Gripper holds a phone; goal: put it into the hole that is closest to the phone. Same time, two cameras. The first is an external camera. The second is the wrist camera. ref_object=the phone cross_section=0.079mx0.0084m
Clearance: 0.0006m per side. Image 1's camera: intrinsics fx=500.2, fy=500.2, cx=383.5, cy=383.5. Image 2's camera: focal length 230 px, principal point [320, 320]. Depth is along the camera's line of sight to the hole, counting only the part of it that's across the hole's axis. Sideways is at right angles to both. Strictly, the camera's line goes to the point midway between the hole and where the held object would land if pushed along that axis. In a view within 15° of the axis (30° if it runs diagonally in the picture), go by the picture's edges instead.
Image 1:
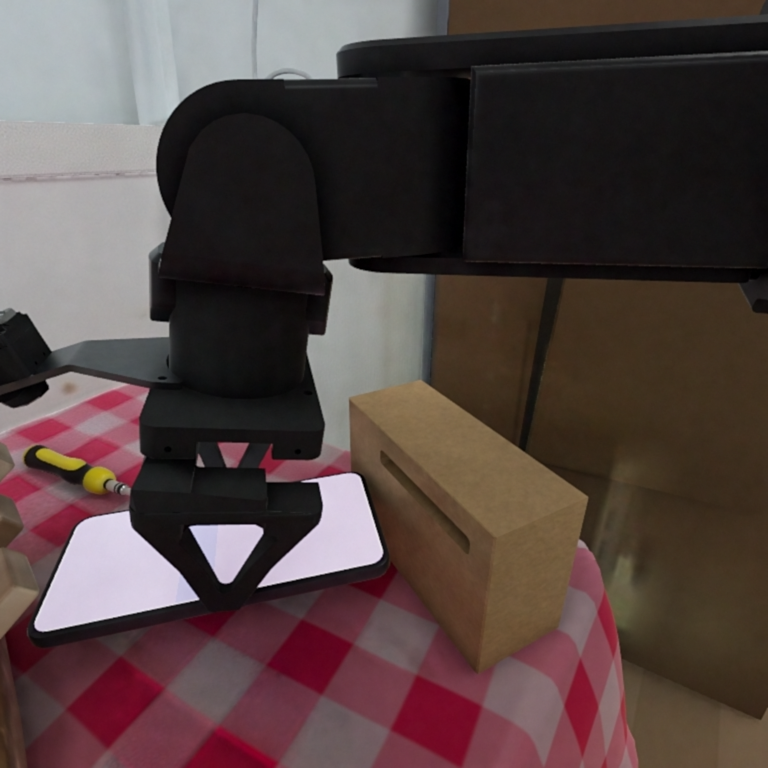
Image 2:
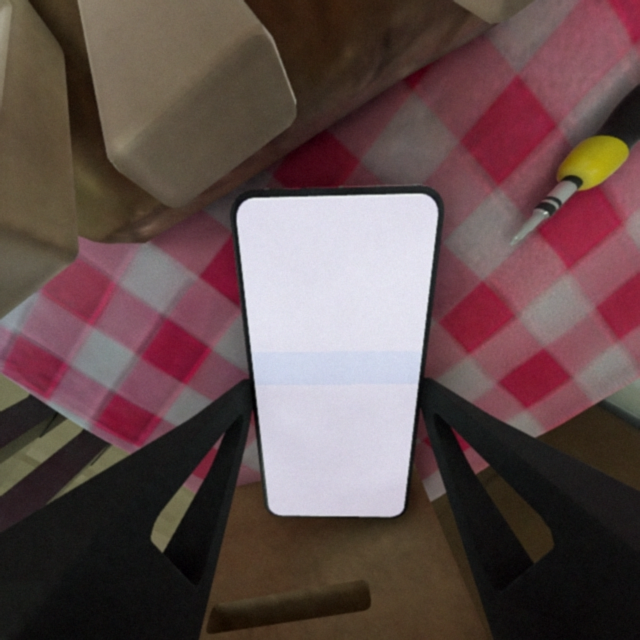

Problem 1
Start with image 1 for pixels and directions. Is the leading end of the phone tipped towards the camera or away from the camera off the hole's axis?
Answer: towards
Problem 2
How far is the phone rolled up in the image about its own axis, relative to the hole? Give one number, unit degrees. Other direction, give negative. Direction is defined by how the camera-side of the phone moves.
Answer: -1
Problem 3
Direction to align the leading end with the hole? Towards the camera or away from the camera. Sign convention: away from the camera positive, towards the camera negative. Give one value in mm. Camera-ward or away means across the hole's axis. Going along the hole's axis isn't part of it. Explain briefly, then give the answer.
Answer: Image 1: leading end at [376, 515], hole at [419, 495]
Image 2: leading end at [335, 512], hole at [286, 606]
Let g be the gap along the axis, d the offset away from image 1's camera, and s the offset downward in image 1
s ≈ 2.1 mm
In image 1 it looks 25.8 mm out along the axis: 0.9 g + 0.44 d = 25.8
In image 2 it looks 41.1 mm across the axis (right is positive): 1.0 d + 0.06 s = 41.1
Solving: g = 8.6 mm, d = 41.0 mm
Answer: -41.0
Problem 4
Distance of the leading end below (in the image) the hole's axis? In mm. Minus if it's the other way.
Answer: 2.1
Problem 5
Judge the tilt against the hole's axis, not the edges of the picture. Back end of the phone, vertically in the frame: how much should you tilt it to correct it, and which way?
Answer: 9°, down
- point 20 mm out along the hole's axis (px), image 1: [383, 508]
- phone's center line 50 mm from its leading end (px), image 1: [285, 532]
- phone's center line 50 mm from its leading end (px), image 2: [335, 440]
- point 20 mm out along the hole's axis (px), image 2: [271, 583]
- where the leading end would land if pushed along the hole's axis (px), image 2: [339, 521]
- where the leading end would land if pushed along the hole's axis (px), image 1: [390, 510]
